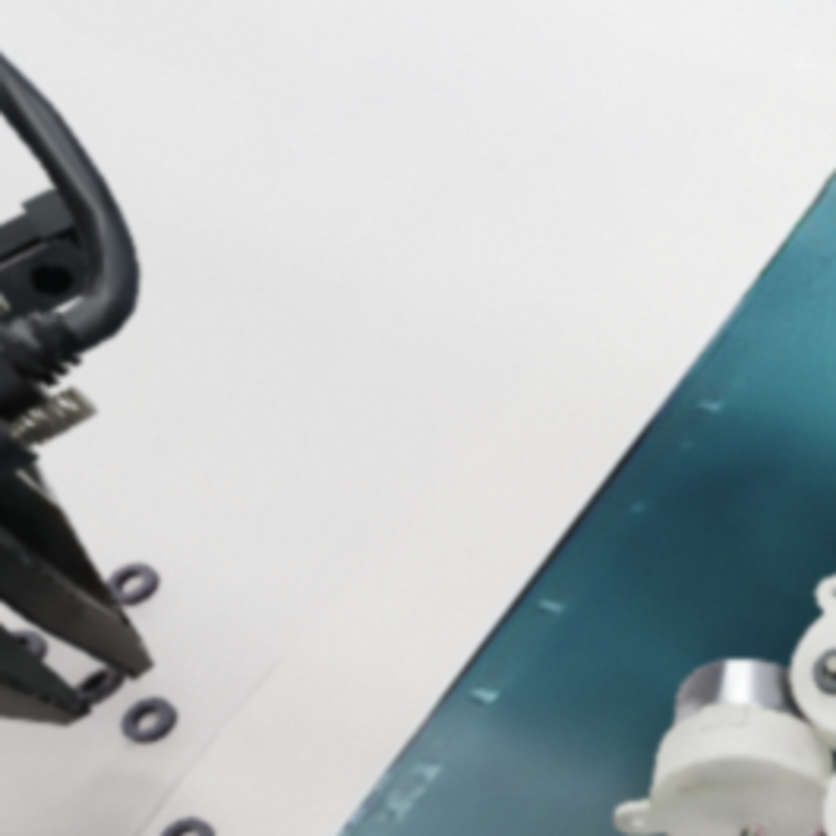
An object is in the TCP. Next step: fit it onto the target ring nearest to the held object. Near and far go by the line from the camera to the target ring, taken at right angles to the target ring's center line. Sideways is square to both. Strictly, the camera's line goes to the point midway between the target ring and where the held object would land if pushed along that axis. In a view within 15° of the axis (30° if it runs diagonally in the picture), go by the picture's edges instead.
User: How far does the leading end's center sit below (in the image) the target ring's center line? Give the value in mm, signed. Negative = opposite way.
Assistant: 0.4
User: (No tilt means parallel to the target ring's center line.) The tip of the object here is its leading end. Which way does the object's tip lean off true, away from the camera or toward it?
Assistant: Toward
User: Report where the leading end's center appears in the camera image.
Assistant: (103, 690)
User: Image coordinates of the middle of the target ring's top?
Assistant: (146, 718)
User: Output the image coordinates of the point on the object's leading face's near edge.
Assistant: (112, 695)
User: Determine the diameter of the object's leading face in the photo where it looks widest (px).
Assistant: 58 px
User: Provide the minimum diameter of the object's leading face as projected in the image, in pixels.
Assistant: 19 px
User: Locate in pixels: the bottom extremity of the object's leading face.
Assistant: (79, 707)
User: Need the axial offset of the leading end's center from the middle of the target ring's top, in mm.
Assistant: 11.7 mm
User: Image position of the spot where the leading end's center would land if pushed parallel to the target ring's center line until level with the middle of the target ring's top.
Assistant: (143, 719)
